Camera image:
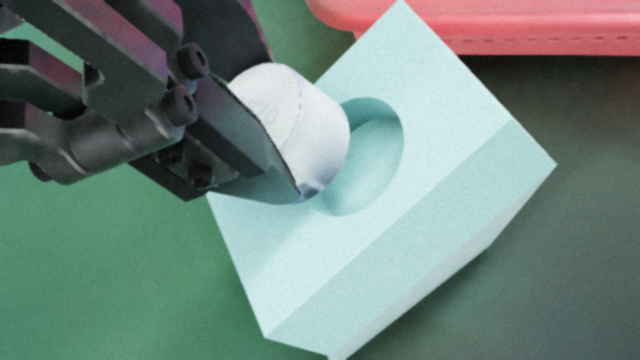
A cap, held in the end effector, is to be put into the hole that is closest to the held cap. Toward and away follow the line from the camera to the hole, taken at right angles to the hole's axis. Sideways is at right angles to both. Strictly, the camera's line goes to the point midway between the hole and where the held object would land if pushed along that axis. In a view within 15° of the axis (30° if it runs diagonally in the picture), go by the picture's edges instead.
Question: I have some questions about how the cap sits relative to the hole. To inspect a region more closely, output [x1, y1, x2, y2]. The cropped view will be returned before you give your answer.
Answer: [200, 0, 460, 260]
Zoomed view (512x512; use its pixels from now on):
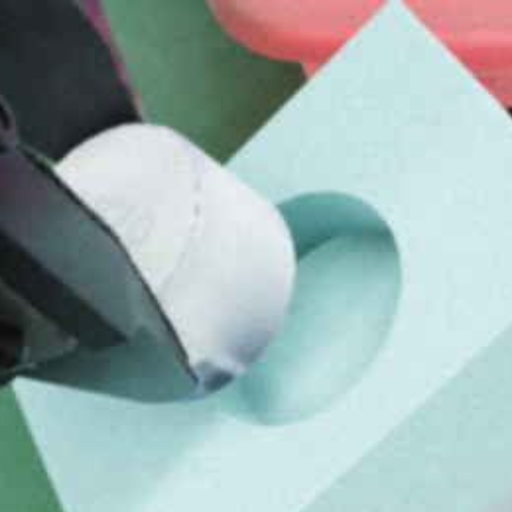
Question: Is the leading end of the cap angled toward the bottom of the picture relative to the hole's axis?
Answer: yes
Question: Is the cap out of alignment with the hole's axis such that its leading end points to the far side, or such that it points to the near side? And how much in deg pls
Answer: 2.2 degrees to the far side
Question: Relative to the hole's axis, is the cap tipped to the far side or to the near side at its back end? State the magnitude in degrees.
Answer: 2.2 degrees to the near side
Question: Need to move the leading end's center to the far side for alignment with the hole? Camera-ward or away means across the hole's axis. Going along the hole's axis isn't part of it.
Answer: no
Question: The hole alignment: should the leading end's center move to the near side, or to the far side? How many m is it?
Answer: 0.0096 m to the near side
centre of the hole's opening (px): (291, 306)
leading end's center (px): (197, 295)
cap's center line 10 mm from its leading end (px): (154, 266)
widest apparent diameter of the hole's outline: 254 px
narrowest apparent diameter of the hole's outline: 185 px
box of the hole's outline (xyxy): [192, 191, 400, 426]
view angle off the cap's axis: 44.5 degrees
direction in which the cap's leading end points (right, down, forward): [0.56, 0.36, 0.75]
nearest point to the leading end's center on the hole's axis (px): (262, 286)
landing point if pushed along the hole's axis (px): (228, 314)
